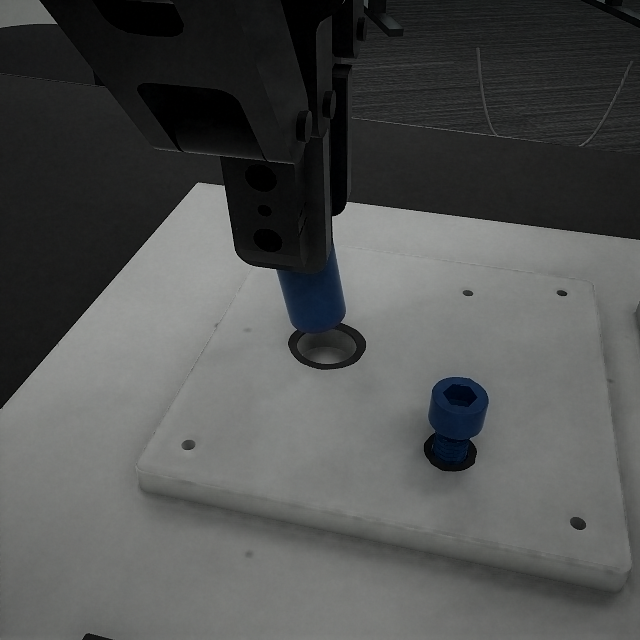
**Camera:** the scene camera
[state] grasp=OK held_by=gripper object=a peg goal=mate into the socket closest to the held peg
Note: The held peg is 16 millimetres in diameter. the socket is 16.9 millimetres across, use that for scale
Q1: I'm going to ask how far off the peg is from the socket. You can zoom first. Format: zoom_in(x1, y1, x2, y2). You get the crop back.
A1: zoom_in(240, 260, 400, 420)
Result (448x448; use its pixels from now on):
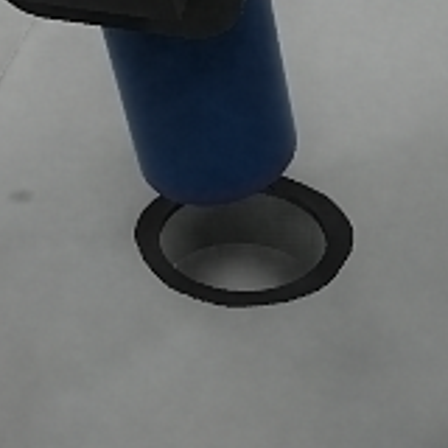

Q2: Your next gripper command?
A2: Swing the peg's top 10 deg right and 8 deg away from the camera, pivoting on its lower end. Shift the peg 0.28 cm right and 0.13 cm toward the camera. Then push it straight in.
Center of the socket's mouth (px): (243, 236)
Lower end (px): (218, 150)
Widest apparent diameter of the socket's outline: 167 px
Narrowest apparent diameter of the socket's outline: 106 px
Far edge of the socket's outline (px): (244, 184)
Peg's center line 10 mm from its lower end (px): (201, 77)
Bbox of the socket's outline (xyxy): [158, 184, 326, 290]
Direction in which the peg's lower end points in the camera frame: [0.16, 0.70, 0.70]
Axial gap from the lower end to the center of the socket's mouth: 0.98 cm
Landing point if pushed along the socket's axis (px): (216, 227)
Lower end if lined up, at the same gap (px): (245, 159)
